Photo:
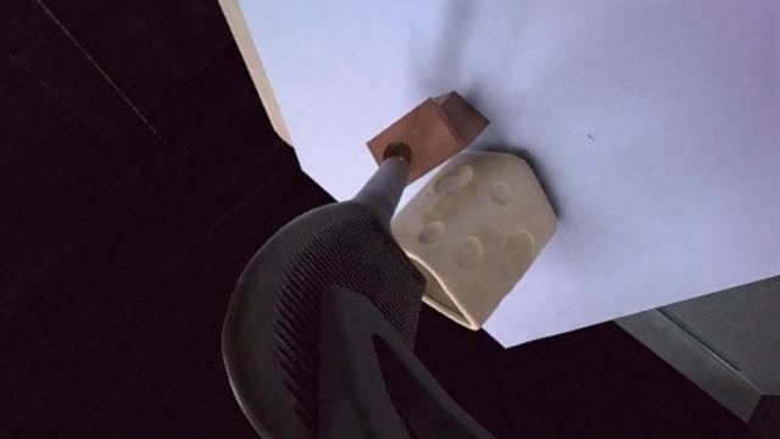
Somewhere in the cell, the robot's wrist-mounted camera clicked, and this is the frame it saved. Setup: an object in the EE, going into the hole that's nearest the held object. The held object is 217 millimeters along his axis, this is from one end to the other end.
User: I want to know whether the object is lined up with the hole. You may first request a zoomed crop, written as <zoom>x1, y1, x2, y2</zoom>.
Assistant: <zoom>330, 110, 460, 240</zoom>
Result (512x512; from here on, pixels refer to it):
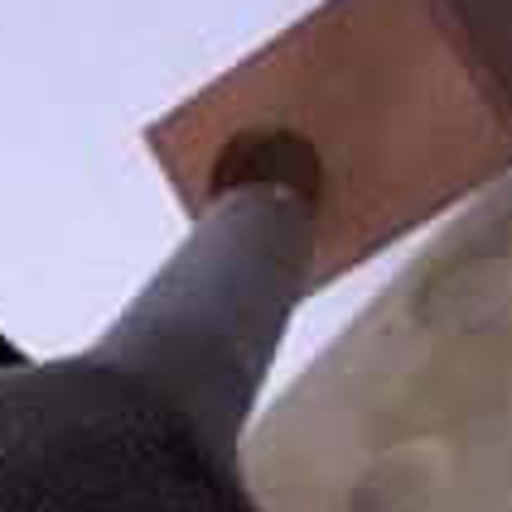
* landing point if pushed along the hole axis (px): x=289, y=242
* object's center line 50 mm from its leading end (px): x=212, y=307
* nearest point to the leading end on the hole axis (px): x=236, y=172
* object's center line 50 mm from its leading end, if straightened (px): x=128, y=209
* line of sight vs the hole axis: 22.0°
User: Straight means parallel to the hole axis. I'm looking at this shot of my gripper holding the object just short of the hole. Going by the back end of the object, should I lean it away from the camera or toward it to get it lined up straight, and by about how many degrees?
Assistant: Away from the camera, 16.9°
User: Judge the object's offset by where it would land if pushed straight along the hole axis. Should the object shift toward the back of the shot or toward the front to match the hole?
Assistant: Toward the back
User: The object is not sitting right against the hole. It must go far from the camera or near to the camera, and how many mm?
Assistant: Far from the camera, by 7.0 mm.
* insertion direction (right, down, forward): [0.38, -0.03, 0.93]
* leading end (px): x=261, y=236
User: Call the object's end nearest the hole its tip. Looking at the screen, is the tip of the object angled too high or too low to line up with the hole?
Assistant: Too high
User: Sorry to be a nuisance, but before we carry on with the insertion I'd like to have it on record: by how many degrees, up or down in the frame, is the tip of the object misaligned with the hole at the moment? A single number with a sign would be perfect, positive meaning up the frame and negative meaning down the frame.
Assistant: +11.7°
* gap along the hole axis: 13.3 mm
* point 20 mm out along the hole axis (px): x=221, y=168
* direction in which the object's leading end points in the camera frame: [0.15, -0.31, 0.94]
